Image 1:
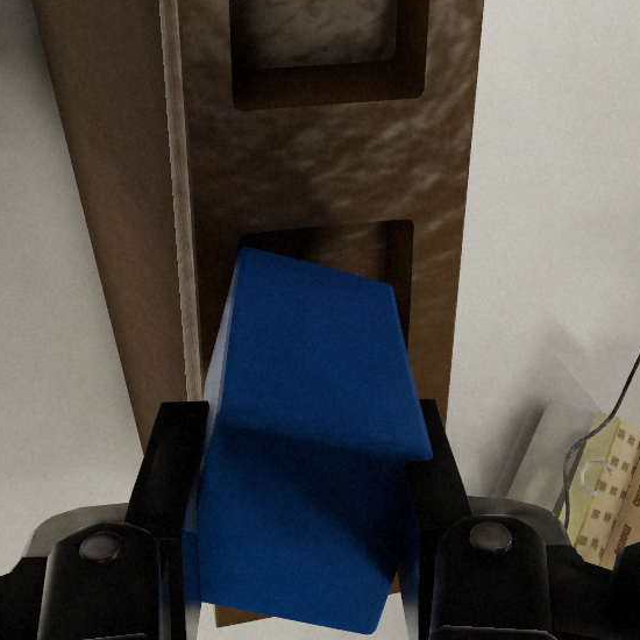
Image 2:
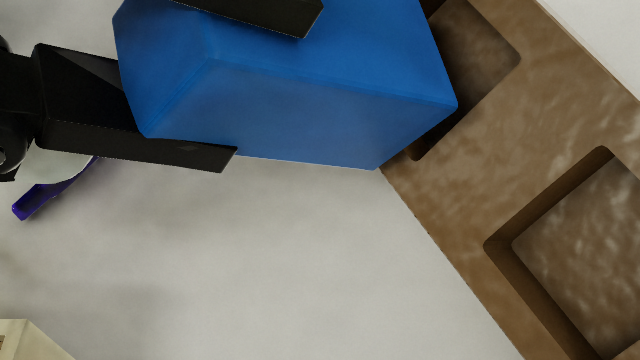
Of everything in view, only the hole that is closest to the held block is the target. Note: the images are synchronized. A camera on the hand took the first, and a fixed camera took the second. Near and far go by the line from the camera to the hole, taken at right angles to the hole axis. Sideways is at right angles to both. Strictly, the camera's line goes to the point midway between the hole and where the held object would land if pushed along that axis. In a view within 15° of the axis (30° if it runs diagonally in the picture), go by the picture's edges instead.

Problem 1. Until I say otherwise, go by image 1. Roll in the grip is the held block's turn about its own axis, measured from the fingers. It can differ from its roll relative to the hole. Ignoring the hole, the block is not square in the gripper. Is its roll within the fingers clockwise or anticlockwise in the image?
Clockwise
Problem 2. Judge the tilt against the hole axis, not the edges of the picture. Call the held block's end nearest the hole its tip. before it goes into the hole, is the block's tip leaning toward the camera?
no
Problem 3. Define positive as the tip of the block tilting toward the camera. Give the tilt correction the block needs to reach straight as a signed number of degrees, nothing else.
15
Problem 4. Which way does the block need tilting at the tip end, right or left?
Left
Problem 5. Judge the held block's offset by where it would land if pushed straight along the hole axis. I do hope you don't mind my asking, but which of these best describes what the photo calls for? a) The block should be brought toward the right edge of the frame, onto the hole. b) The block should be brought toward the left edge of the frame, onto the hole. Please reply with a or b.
a
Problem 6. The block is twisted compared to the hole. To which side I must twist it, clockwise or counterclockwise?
Counterclockwise
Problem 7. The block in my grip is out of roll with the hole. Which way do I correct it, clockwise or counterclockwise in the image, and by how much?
Counterclockwise, by 16°.
